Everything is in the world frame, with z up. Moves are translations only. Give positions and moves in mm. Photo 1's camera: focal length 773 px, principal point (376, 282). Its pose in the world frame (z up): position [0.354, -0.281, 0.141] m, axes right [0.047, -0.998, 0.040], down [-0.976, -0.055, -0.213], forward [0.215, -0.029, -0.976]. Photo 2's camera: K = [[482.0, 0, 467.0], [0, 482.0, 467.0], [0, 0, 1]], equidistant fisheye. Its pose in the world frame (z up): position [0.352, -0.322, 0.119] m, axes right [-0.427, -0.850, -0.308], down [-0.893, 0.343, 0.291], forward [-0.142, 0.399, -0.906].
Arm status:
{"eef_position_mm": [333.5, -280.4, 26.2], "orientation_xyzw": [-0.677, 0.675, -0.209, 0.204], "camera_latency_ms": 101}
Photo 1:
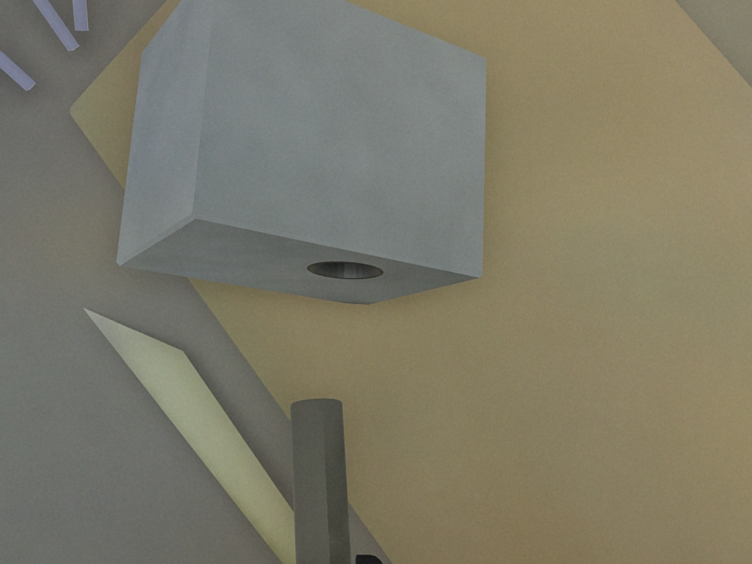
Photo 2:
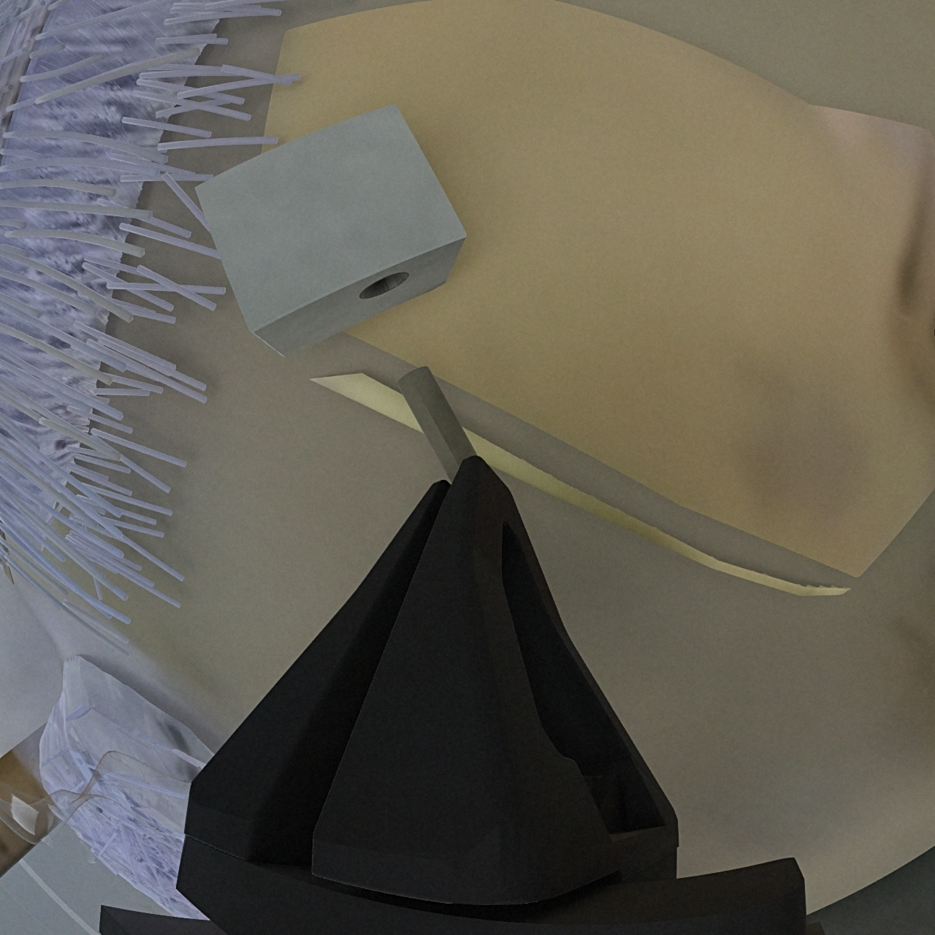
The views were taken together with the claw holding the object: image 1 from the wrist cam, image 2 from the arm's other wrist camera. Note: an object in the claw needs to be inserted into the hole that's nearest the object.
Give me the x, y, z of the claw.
[333.5, -280.4, 26.2]

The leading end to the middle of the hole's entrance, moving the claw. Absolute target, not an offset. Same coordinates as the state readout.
[354.5, -283.7, 26.4]
